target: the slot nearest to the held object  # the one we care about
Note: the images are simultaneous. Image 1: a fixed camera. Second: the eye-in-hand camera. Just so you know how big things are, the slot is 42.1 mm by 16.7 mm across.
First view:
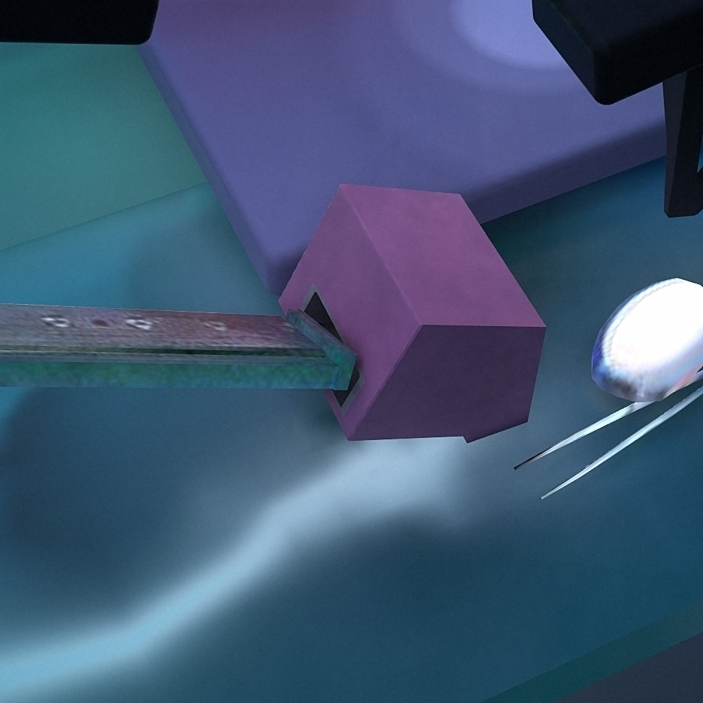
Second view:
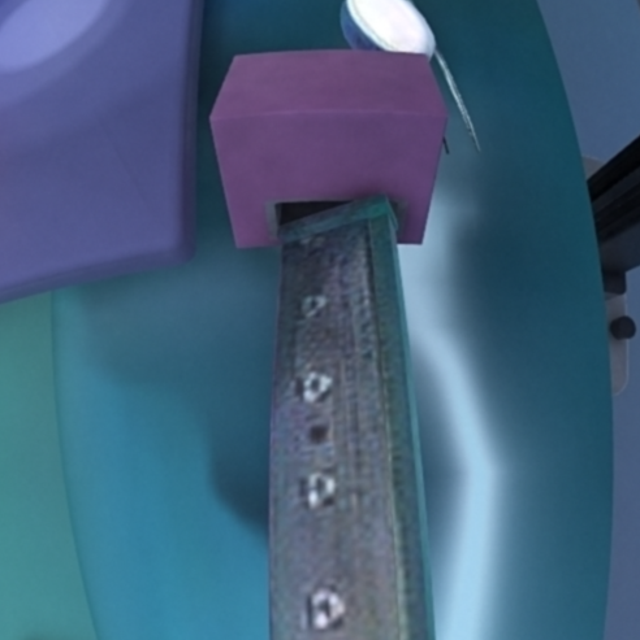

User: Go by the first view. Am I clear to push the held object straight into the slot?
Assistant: No. Twist the held object 22.0° clockwise, as seen from its back end. Then push it straight in.
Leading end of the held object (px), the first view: (323, 347)
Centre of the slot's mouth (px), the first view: (328, 348)
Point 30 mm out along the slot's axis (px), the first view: (255, 347)
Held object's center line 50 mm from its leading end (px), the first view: (200, 344)
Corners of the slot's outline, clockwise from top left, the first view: (315, 290), (360, 375), (340, 407), (297, 322)
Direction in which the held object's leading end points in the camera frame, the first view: [0.81, 0.02, 0.58]
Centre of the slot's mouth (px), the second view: (336, 218)
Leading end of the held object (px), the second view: (336, 221)
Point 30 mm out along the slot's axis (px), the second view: (337, 277)
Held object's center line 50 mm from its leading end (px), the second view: (338, 328)
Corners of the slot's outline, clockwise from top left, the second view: (274, 203), (398, 201), (393, 235), (278, 236)
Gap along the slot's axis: 2.1 mm
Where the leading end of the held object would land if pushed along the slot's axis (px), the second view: (336, 217)
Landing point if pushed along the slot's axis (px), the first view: (328, 348)
